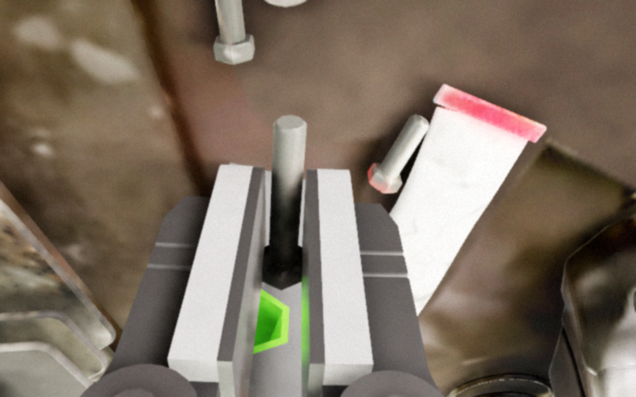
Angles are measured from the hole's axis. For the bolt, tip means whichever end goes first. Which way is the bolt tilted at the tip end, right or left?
Right
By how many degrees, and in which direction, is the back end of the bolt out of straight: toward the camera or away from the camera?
5°, away from the camera
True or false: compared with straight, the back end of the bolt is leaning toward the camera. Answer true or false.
false
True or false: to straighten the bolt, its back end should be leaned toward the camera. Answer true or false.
true
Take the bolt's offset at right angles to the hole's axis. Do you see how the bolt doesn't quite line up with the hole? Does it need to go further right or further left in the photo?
It needs to go further left.
